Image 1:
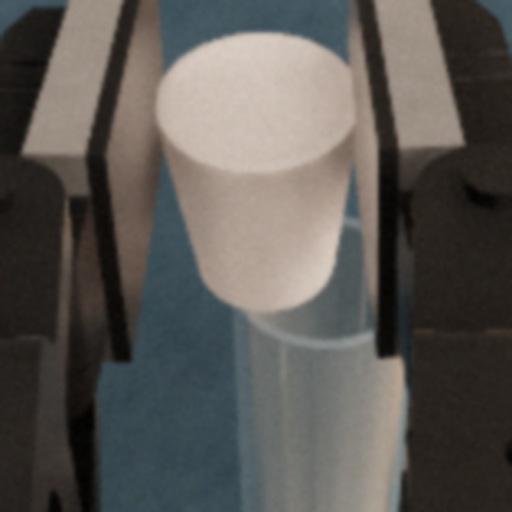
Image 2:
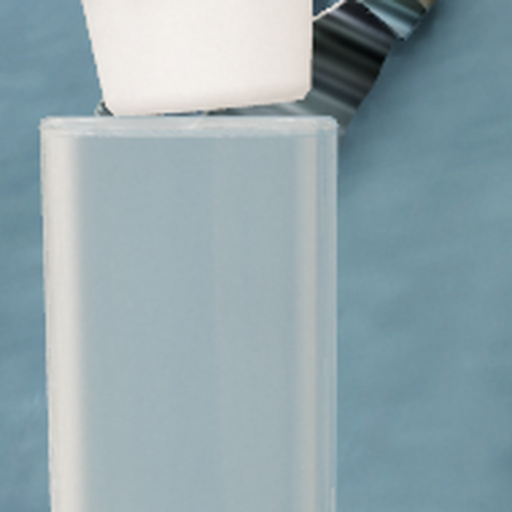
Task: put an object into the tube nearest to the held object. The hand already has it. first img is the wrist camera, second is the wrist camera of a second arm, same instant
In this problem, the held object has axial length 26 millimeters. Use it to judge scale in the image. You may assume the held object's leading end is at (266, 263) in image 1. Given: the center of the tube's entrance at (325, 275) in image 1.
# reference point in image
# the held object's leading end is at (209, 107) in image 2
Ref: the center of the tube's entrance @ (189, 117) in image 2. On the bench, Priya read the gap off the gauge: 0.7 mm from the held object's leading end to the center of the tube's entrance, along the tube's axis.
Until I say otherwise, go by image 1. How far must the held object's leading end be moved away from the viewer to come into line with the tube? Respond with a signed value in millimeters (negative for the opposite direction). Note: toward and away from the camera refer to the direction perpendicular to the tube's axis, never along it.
-1.3

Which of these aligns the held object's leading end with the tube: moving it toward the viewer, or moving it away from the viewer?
toward

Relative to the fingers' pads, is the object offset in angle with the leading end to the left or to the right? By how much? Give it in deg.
0°

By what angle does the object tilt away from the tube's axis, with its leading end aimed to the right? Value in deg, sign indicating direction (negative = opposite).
+1

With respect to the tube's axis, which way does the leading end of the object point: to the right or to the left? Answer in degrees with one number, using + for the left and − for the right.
-1

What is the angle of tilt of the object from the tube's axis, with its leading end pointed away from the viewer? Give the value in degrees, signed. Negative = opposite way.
+5

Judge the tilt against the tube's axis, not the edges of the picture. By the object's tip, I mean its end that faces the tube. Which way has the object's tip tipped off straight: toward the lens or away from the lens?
Away from the lens, by 5°.
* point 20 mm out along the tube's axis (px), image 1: (327, 141)
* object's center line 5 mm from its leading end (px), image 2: (202, 38)
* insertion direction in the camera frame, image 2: [0.00, 0.98, 0.21]
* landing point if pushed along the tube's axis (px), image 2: (209, 117)
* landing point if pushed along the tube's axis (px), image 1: (266, 267)

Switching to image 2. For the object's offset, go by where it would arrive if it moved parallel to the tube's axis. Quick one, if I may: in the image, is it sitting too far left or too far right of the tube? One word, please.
right

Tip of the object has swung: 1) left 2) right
2
